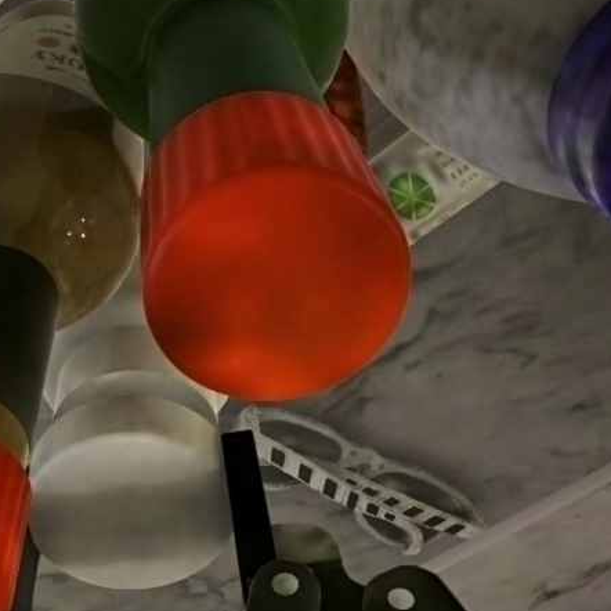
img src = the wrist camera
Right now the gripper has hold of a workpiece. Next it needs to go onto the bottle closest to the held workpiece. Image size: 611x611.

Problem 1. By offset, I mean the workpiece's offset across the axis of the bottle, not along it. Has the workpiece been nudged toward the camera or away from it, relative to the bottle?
Away from it
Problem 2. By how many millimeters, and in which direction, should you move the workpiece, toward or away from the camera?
2 mm toward the camera
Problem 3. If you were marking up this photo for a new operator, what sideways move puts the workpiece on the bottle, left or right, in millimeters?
Right, 1 mm
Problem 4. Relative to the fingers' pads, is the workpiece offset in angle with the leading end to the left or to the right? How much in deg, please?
0 degrees
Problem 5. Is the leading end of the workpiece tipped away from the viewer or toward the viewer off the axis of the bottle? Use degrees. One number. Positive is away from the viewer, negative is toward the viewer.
4
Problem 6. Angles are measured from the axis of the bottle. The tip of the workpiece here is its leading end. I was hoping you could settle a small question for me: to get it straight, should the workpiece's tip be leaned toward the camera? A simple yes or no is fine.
Yes
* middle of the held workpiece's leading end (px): [131, 474]
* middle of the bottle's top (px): [135, 436]
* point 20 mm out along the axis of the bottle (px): [134, 499]
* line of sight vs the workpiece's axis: 42 degrees
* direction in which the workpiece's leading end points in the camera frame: [-0.02, -0.48, 0.88]
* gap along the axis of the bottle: 10 mm
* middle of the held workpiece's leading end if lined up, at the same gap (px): [134, 467]
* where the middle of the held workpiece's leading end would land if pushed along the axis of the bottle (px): [132, 443]
